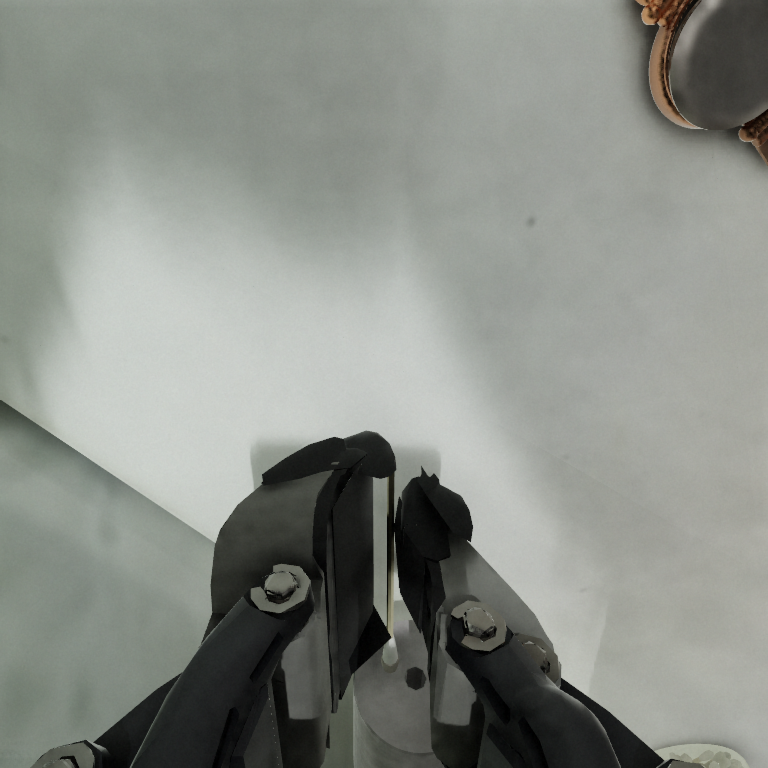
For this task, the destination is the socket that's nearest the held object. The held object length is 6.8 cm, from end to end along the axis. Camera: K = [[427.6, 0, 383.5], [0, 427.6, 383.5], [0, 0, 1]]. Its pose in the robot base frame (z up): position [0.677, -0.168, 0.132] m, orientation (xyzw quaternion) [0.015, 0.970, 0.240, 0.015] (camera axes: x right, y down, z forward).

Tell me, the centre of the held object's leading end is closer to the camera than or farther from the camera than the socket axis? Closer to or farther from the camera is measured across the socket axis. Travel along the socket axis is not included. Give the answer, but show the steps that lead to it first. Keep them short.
Leading end at (390, 670), socket at (415, 678)
Gap along the axis ≈ 4.9 mm
Pushed straight in, it lands at (389, 679)
Its miss has a component of 5.3 px closer to the camera
Scale that way ≈ 3.36 px/mm
Offset = 5.3 / 3.36 = 1.6 mm
Final answer: closer
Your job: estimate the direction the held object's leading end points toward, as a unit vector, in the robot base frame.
[0.03, 0.97, 0.24]
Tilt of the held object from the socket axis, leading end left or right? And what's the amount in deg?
4 deg right
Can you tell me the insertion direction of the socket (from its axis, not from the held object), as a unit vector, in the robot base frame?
[0.07, 1.00, 0.00]
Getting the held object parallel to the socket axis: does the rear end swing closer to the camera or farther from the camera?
closer
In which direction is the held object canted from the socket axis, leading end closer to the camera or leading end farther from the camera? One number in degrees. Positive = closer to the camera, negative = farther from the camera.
14
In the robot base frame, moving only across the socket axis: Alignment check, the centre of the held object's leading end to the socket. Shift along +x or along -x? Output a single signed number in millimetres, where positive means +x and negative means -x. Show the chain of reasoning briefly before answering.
Move right ≈ 8.2 mm, along [-0.99, 0.07, 0.12]
Move farther from the camera ≈ 1.6 mm, along [-0.12, 0.01, -0.99]
x: 8.2 × -0.99 + 1.6 × -0.12 = -8.3 mm
Final answer: -8.3
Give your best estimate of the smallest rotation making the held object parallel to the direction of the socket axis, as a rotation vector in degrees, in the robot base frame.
[-14, 1, -2]
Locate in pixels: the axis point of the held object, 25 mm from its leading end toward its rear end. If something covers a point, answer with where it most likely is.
(390, 602)
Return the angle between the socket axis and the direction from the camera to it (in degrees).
28
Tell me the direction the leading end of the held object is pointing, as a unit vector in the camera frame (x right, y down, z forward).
[0.00, 0.97, 0.24]
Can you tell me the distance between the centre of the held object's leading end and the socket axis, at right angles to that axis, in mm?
8.3
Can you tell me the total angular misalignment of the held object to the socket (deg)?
14
